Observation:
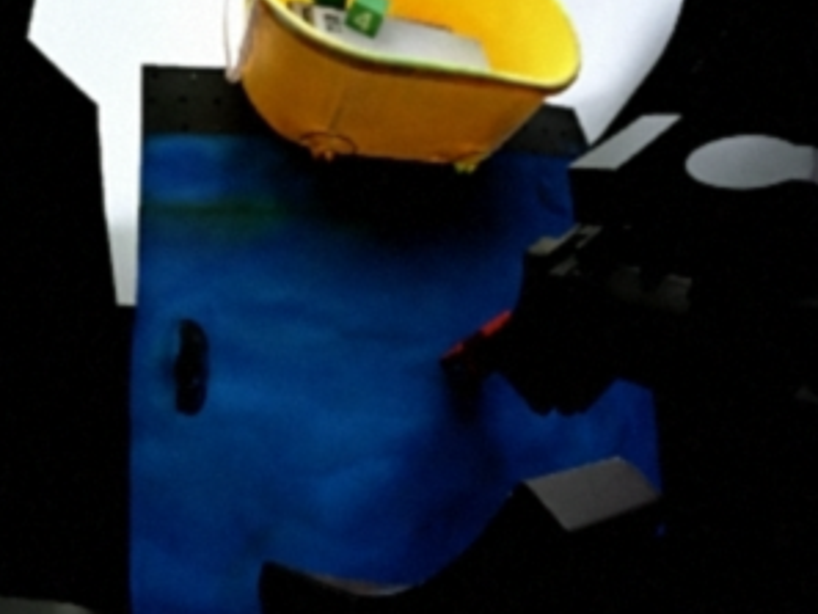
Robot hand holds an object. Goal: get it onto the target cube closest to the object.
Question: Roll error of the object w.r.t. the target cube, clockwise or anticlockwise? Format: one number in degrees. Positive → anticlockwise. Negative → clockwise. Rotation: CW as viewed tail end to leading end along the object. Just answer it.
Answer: -6
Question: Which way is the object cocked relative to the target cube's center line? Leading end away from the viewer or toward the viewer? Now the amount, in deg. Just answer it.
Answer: 2 deg away
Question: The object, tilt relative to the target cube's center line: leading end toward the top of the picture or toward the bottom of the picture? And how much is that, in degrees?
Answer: 4 deg down
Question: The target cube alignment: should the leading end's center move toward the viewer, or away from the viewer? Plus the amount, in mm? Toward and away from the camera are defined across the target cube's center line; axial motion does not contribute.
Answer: Hard to tell from this view: probably between 10.0 mm toward and 2.0 mm away. I'd look again from closer, or from another side.
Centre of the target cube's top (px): (480, 356)
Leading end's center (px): (484, 351)
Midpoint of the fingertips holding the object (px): (492, 341)
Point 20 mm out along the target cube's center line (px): (496, 349)
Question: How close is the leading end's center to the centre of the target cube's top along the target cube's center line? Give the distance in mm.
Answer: Unclear at this size: about 0 to 10 mm. A closer look would help.
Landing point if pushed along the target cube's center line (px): (481, 353)
